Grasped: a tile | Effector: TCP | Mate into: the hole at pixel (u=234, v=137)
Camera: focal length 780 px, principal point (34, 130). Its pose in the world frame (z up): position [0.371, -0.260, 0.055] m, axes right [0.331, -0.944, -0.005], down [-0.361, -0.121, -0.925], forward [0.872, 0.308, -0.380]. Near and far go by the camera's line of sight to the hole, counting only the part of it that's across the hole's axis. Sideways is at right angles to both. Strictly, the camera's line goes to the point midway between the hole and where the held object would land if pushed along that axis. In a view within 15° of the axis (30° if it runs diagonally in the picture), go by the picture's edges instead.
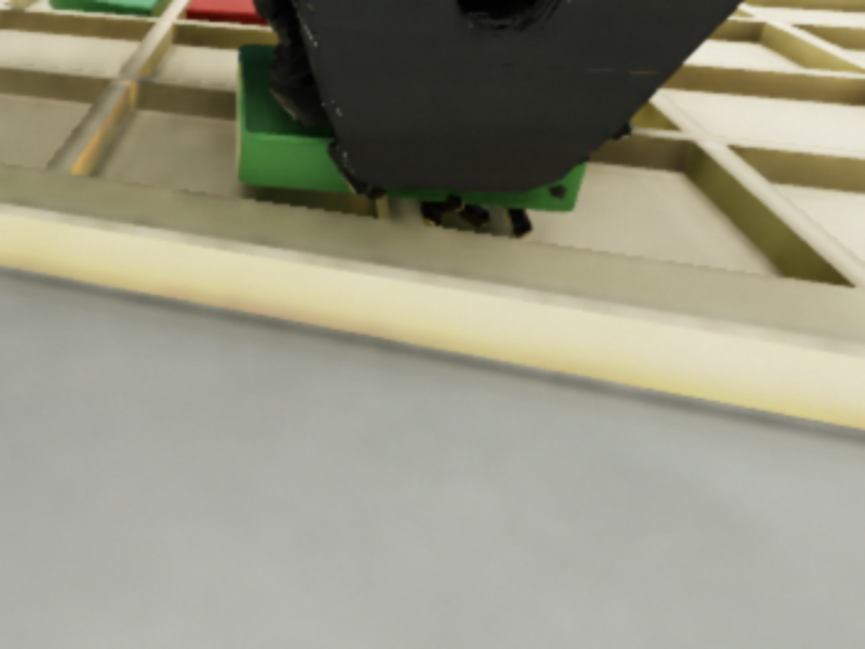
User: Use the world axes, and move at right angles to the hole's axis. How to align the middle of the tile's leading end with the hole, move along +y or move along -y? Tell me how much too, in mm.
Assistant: 13 mm +y

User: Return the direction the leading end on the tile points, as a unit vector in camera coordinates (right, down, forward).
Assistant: [0.02, 0.92, 0.40]

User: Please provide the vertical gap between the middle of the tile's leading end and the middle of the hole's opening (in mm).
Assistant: 1

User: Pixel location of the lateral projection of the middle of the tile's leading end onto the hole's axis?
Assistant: (236, 124)

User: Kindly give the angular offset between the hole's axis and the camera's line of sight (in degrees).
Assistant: 68

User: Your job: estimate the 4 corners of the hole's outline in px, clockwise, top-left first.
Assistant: (131, 81), (375, 106), (392, 221), (64, 173)

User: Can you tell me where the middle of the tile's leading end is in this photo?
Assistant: (373, 136)

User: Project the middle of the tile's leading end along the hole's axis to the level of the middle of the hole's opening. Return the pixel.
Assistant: (371, 149)

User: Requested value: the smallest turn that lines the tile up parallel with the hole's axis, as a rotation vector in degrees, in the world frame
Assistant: [0, 1, 0]

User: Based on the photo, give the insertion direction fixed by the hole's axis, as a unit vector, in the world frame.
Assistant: [0.00, 0.00, -1.00]

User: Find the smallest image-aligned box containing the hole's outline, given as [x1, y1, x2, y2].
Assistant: [64, 81, 392, 221]

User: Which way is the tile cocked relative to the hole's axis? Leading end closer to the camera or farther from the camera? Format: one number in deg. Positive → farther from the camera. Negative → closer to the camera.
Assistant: 1

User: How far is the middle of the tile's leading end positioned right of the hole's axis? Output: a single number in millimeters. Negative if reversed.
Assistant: 13

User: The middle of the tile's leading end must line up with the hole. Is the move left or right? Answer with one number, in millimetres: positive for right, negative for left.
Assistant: -13

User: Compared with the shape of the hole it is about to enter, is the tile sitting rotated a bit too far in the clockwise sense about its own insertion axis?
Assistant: No

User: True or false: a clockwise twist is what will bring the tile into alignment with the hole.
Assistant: True

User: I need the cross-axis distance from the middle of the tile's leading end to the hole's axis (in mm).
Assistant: 13
